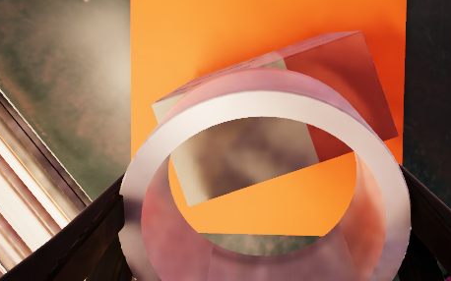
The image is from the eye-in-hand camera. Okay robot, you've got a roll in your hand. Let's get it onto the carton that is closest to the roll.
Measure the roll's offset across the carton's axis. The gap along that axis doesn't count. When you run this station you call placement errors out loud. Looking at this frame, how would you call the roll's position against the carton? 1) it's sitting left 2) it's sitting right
1
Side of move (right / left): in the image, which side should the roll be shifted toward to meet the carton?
Right
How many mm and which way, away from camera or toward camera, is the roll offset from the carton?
14.6 mm away from the camera.
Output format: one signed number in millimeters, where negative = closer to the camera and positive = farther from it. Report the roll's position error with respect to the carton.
14.6
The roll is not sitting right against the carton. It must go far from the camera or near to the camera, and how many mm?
Near to the camera, by 14.6 mm.
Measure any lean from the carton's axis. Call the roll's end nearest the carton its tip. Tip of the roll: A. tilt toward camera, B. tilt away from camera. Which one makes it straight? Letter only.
B
